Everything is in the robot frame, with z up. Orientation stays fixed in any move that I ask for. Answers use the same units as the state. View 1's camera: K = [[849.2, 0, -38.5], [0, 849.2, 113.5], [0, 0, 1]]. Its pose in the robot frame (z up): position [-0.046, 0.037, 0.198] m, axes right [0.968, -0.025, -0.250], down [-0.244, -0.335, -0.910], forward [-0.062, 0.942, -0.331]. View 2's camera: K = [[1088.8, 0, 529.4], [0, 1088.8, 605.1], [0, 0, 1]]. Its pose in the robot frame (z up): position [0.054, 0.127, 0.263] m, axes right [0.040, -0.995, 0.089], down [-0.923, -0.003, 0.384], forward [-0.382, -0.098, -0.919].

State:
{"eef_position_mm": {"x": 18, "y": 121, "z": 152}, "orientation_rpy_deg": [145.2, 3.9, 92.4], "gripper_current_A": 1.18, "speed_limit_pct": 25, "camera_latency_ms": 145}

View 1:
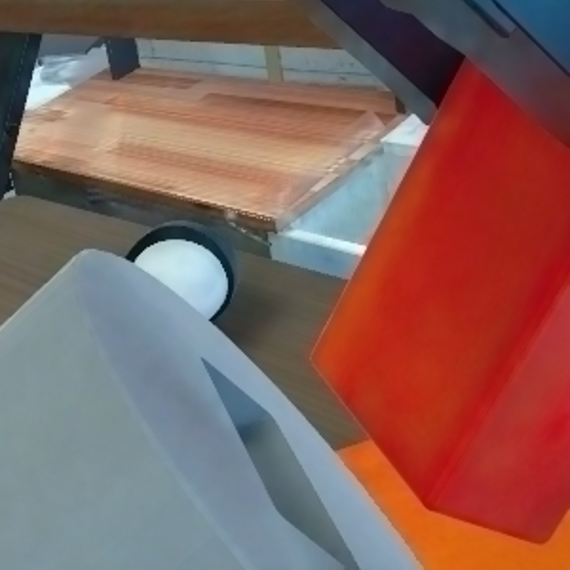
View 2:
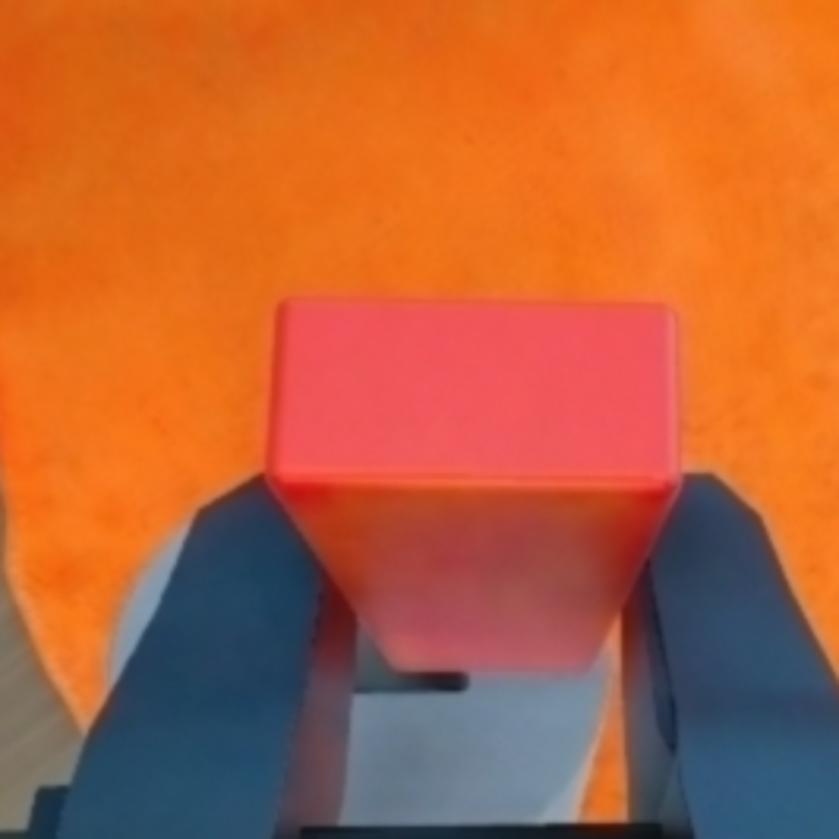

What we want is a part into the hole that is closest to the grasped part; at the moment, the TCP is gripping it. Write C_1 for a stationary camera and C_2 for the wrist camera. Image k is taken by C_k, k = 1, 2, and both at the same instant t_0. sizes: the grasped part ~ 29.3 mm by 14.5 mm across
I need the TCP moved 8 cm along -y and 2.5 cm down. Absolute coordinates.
{"x": 18, "y": 41, "z": 127}
